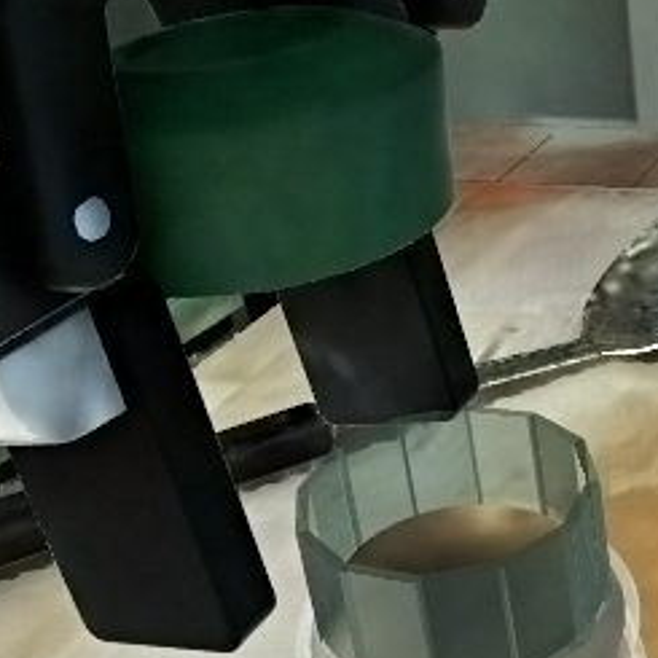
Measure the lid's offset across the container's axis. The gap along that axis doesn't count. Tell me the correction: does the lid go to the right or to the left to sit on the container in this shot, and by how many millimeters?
To the right, 13.2 millimeters
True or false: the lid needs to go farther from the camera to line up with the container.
False
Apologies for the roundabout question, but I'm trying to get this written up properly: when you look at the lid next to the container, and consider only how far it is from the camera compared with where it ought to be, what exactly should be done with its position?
Move it closer to the camera
